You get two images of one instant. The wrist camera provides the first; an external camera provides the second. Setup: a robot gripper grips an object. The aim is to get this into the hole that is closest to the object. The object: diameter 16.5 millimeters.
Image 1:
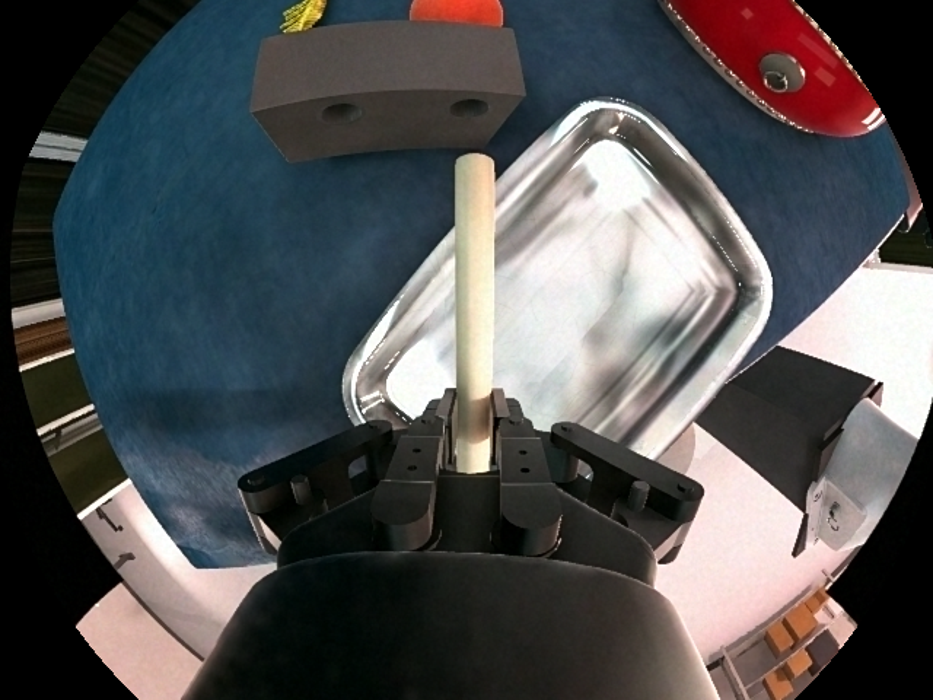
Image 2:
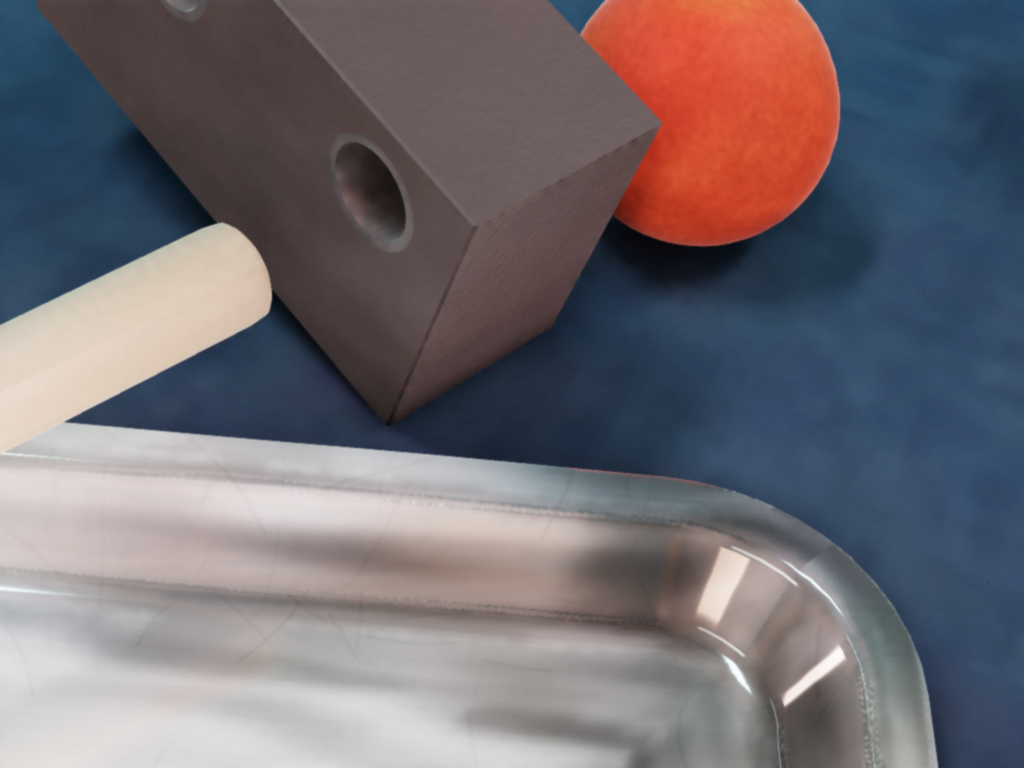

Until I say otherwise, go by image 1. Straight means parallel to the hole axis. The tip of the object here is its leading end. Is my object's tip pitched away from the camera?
No.
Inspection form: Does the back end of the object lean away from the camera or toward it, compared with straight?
The back end leans 4° away from the camera.
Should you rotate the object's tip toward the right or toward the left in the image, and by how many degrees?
Toward the left, 5°
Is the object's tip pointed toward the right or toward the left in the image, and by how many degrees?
Toward the right, 5°
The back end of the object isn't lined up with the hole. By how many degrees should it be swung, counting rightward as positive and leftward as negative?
+5°
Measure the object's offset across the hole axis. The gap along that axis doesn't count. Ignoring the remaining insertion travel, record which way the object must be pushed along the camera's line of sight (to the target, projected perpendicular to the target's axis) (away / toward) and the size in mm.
Toward, 1.9 mm
